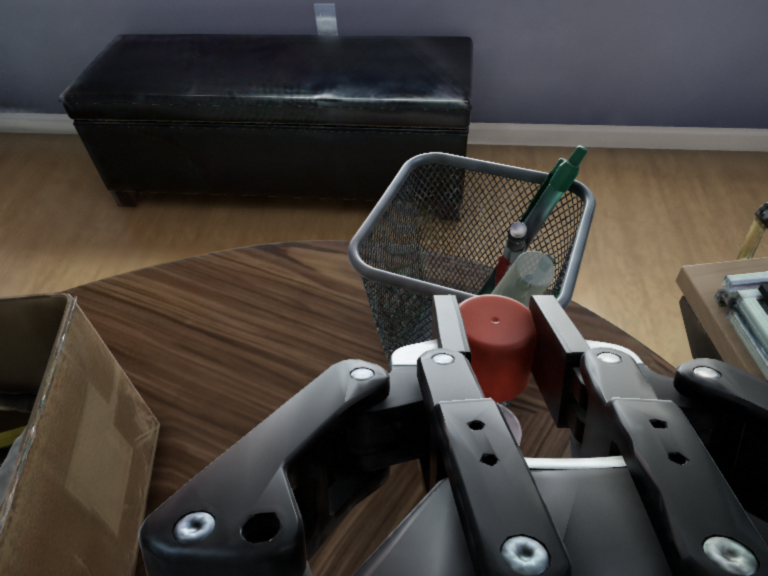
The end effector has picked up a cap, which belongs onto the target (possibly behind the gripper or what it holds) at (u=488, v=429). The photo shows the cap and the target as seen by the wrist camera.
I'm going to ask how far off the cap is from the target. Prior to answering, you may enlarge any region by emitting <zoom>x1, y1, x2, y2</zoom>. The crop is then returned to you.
<zoom>340, 260, 600, 520</zoom>
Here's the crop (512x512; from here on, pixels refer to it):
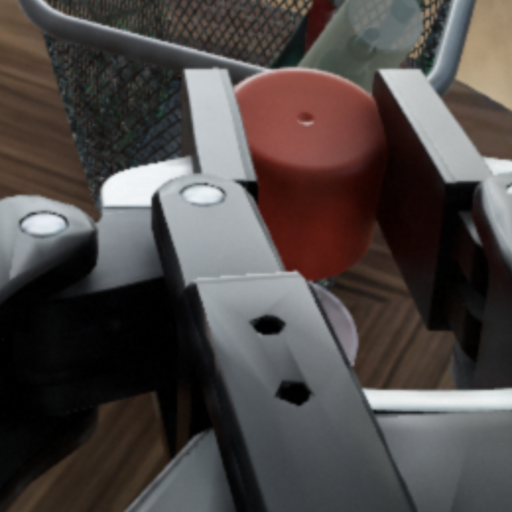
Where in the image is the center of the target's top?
(292, 333)
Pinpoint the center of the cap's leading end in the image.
(289, 218)
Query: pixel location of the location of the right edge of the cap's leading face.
(372, 236)
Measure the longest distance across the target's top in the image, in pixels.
132 px
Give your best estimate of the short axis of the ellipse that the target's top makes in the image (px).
112 px
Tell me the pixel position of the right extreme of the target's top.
(358, 349)
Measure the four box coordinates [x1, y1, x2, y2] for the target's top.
[228, 277, 358, 393]
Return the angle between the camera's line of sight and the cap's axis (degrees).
44.1 degrees
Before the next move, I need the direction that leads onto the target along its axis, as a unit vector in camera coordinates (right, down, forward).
[0.03, 0.68, 0.73]
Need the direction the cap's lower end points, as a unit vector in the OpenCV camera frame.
[0.00, 0.78, 0.62]
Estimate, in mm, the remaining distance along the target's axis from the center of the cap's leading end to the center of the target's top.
34.3 mm
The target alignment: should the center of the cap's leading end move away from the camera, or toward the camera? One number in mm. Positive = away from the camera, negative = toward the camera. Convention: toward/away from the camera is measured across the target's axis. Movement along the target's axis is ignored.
-0.4
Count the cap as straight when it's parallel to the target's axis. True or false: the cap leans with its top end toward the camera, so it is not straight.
False
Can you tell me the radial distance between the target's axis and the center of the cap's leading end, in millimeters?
4.3 mm
